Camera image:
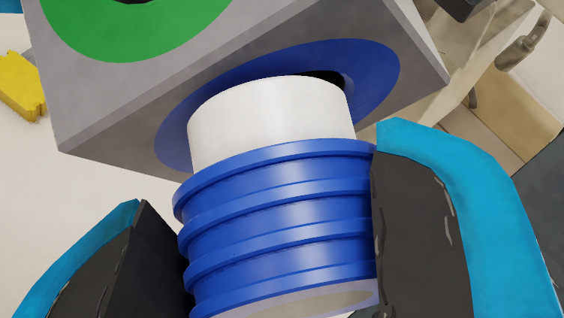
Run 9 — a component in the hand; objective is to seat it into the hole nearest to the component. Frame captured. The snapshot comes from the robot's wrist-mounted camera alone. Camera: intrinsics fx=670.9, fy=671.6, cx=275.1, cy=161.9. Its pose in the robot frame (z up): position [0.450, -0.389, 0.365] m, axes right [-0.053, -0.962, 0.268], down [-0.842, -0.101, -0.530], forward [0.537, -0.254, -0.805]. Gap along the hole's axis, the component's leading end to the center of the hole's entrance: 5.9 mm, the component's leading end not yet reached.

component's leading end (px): (266, 113)
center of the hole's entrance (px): (279, 115)
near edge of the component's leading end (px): (252, 78)
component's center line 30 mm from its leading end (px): (297, 259)
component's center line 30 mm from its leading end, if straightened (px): (319, 253)
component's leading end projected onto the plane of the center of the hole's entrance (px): (256, 88)
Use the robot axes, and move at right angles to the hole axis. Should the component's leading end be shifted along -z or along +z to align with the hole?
-z
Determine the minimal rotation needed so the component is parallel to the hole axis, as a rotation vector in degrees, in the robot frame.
[-2, 2, 7]
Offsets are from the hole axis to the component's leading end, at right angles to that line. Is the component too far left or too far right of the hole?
left
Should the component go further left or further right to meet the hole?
right
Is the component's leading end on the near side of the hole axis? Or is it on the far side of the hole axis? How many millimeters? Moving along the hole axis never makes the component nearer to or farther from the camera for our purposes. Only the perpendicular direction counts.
near side, 16.9 mm
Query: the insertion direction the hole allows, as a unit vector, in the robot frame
[0.94, 0.32, 0.11]
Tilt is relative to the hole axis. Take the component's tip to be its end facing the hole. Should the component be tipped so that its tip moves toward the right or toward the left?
Its tip should move toward the left.
